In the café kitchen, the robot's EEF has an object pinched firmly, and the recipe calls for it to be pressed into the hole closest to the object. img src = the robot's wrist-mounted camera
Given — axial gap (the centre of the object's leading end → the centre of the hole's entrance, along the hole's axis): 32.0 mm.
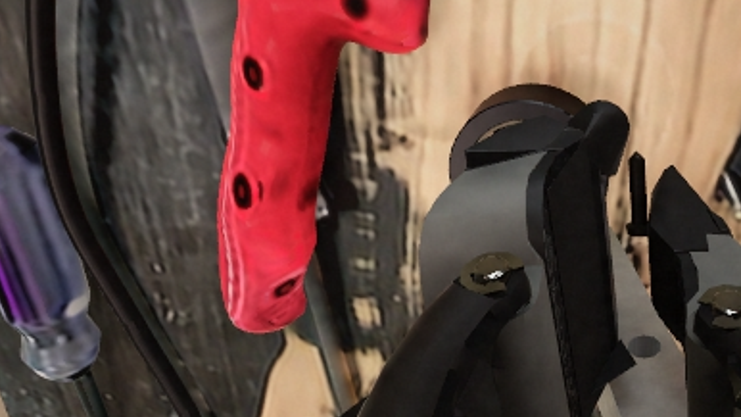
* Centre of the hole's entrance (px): [644, 346]
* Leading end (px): [640, 233]
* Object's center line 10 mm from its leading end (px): [638, 190]
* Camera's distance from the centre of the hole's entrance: 16.0 cm
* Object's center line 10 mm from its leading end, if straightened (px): [638, 193]
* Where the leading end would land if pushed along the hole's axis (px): [646, 346]
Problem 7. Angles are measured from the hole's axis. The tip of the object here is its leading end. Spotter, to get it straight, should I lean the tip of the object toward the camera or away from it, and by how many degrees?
Away from the camera, 10°
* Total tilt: 10°
